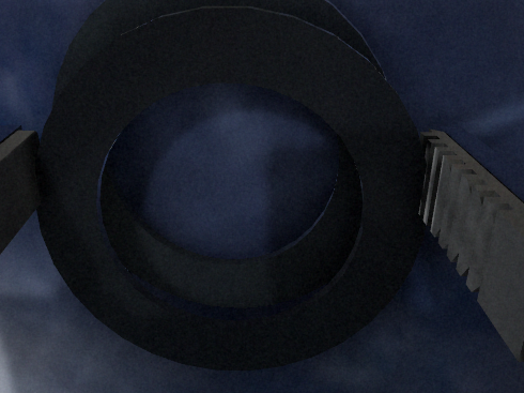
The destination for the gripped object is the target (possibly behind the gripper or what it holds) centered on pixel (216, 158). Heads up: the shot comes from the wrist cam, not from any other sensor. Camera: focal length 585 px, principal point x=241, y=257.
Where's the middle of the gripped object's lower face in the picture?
x=230, y=212

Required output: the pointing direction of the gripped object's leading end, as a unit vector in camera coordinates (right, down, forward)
[0.04, -0.49, 0.87]

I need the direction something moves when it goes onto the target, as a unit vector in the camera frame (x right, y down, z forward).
[0.21, -0.47, 0.86]

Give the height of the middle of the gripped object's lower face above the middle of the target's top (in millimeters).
11 mm

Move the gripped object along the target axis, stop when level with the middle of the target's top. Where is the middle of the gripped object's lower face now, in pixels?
x=243, y=188

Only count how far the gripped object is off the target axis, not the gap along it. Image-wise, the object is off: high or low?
Low

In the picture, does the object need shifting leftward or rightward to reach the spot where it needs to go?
It needs shifting leftward.

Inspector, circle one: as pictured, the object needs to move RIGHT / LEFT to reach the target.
Left

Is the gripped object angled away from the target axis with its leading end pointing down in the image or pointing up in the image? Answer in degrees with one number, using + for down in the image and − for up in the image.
-1

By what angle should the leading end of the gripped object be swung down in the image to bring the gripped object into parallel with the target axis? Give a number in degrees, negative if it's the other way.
1

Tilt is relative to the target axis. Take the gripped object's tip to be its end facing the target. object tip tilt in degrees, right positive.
-9

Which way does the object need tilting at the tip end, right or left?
Right
